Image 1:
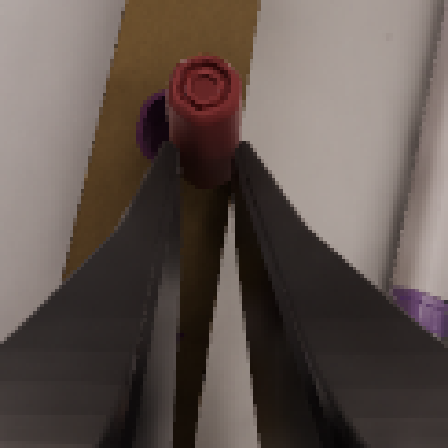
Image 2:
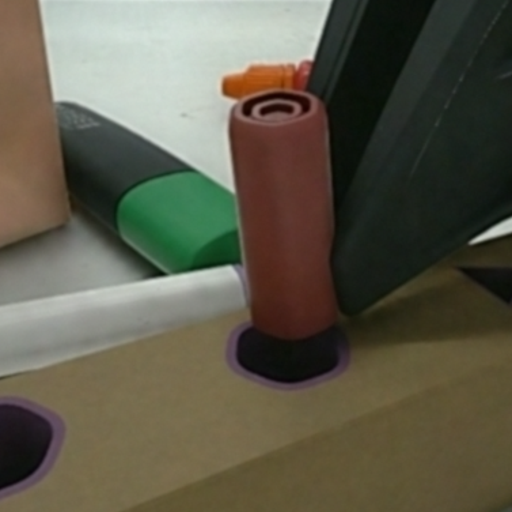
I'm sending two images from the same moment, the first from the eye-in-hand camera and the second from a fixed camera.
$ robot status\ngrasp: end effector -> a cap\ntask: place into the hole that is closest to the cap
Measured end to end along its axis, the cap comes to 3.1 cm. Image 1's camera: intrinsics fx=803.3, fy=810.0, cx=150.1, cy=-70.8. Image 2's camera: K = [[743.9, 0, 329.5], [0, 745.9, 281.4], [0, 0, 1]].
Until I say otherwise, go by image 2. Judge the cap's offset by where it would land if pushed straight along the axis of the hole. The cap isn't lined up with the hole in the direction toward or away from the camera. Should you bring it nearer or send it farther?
Nearer
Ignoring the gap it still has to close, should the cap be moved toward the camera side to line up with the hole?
Yes
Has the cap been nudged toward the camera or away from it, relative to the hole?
Away from it
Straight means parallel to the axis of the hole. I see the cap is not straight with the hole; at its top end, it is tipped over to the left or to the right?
It is tipped to the left.
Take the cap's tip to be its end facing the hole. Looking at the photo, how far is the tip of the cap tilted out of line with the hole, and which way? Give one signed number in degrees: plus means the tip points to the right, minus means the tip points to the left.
6°
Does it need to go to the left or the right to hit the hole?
left
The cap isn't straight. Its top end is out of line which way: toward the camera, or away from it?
toward
